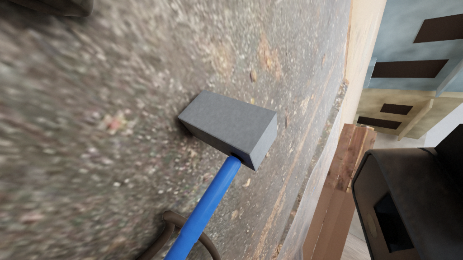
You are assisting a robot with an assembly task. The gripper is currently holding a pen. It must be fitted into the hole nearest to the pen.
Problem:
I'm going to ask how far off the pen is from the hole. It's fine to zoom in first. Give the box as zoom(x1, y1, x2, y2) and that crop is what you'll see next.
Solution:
zoom(170, 110, 270, 210)
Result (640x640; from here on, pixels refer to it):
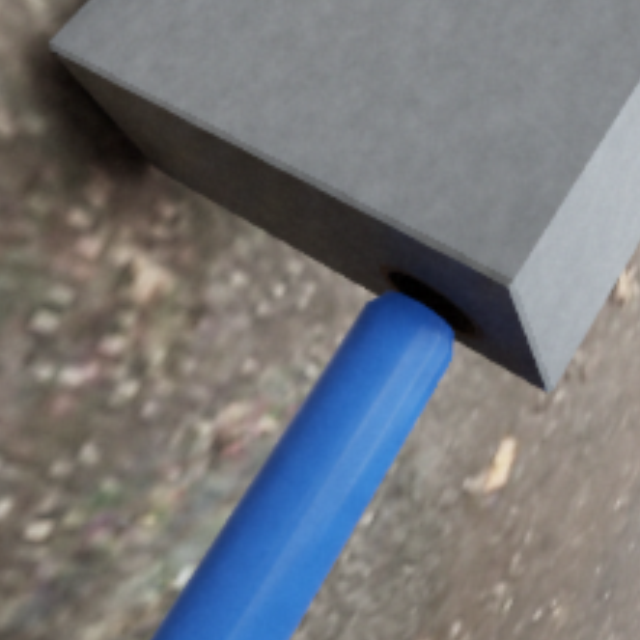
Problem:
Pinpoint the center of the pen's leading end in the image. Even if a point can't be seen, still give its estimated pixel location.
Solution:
(419, 313)
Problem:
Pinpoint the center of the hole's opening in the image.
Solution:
(431, 302)
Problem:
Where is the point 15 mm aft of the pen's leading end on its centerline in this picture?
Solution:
(327, 464)
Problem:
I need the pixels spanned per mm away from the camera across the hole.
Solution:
2.3
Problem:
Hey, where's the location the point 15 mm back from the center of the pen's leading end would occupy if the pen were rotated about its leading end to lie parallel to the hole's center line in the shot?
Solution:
(321, 460)
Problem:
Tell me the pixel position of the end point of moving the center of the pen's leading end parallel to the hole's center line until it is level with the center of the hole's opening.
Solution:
(433, 291)
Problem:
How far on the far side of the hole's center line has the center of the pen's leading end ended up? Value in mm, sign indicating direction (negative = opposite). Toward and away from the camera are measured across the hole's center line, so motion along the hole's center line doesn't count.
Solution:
-4.2
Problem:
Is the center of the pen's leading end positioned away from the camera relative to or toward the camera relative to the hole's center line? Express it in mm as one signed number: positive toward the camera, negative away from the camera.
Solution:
4.2
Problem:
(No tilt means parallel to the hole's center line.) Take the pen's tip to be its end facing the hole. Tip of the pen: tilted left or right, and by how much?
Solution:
Left by 2°
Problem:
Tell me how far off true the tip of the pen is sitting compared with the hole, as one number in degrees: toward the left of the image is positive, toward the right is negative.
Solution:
2°
